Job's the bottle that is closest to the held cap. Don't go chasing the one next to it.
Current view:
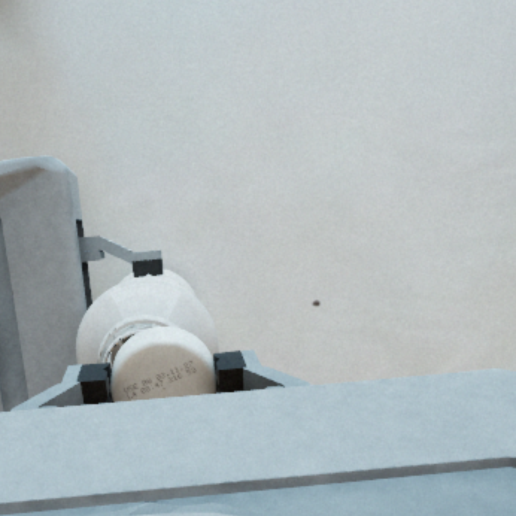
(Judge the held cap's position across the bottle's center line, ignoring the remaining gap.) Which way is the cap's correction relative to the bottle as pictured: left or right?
Left

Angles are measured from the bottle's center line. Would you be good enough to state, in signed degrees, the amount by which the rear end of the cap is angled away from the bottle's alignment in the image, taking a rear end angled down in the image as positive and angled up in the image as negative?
+10°

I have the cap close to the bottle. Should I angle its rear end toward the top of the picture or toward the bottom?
Top
